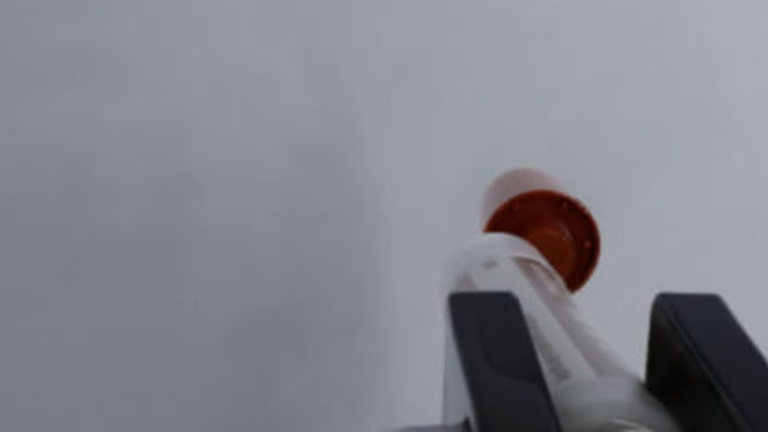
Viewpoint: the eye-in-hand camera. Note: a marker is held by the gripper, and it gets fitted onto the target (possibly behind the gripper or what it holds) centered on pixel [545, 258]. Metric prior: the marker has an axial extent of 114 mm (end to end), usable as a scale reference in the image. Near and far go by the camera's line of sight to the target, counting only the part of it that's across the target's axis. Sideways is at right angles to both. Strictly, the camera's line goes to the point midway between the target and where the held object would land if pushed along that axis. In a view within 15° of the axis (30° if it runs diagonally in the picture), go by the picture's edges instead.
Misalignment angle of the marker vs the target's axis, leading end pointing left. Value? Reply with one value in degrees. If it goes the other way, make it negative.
4
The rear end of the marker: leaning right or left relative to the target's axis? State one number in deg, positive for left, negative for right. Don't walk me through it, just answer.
-4
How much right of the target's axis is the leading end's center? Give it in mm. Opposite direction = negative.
-9
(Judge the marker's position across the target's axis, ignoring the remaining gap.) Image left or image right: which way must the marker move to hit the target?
Image right
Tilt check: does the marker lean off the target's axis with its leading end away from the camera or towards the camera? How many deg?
4° away
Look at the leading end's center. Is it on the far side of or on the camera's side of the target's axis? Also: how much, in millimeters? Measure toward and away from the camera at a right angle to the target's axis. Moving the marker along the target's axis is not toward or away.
1 mm to the far side
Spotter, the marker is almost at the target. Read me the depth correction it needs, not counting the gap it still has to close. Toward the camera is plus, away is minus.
+1 mm
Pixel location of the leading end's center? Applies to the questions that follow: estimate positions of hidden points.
(493, 290)
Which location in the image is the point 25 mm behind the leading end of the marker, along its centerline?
(517, 329)
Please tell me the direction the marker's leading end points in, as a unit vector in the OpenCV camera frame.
[0.00, -0.18, 0.98]
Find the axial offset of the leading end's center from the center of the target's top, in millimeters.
2
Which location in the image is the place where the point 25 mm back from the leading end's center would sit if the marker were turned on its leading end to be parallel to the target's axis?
(511, 346)
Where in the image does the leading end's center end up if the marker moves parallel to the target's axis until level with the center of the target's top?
(491, 285)
